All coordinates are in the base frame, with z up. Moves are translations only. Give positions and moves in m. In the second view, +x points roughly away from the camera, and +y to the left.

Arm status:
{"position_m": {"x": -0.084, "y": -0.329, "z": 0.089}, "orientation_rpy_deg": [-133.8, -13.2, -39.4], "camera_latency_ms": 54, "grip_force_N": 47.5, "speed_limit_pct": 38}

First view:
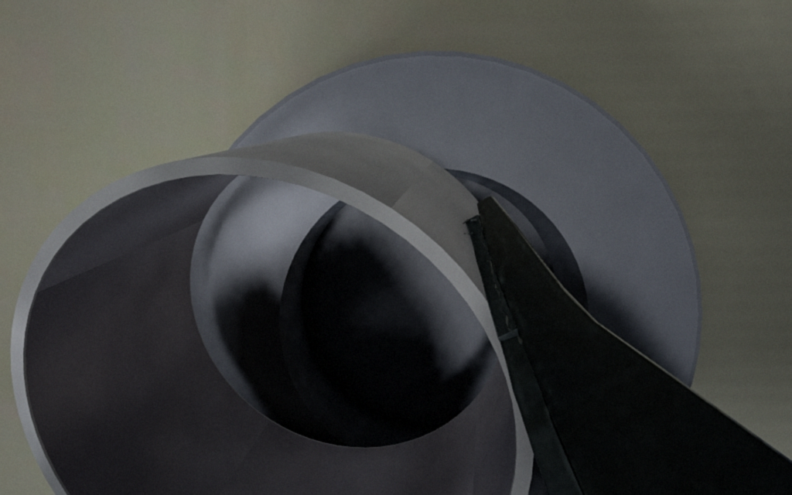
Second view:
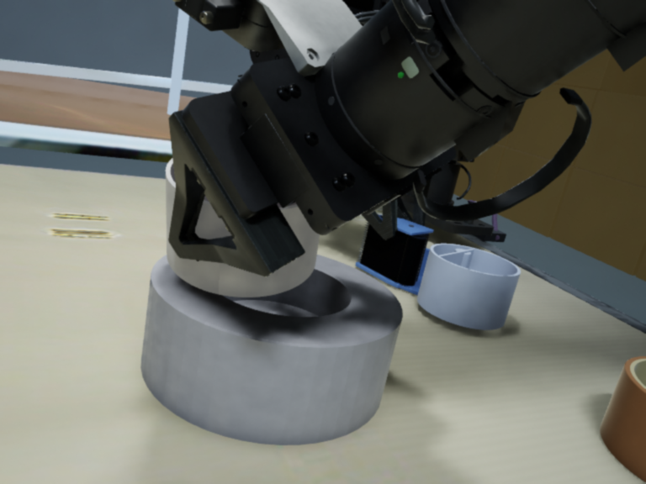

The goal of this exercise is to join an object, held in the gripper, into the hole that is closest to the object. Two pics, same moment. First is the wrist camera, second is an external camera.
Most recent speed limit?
38%
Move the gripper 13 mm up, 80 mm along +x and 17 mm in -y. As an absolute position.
{"x": -0.004, "y": -0.346, "z": 0.102}
